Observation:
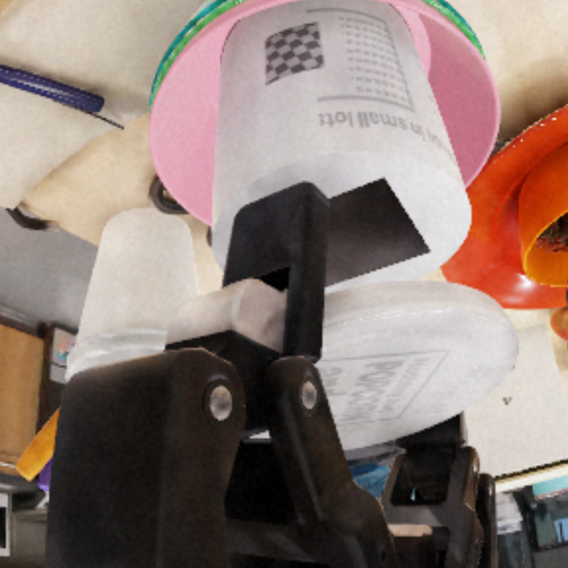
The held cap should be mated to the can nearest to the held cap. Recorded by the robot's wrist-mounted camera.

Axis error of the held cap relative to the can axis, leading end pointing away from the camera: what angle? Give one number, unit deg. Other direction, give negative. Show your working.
If it were straight, the held cap would be seen about 71° from end-on
It's seen about 65° from end-on
Its back end leans 71 - 65 = 6° nearer to the camera, so its leading end points further from the camera
Final answer: +6
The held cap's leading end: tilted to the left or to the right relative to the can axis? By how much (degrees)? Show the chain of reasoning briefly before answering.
Leading end at [362, 373]
10 mm back along its center line: [371, 409]
If it were straight, that would be at [368, 411]
The difference has a component of 3.1 px to the right
At about 4.09 px/mm, that's 3.1 / 4.09 = 0.8 mm
Its back end leans asin(0.8 / 10) = 5° that way, so its leading end points to the left
Final answer: 5 deg left
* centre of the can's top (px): [343, 244]
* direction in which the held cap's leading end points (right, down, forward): [-0.22, -0.84, 0.50]
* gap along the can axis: 38.5 mm
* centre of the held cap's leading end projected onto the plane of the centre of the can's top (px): [342, 246]
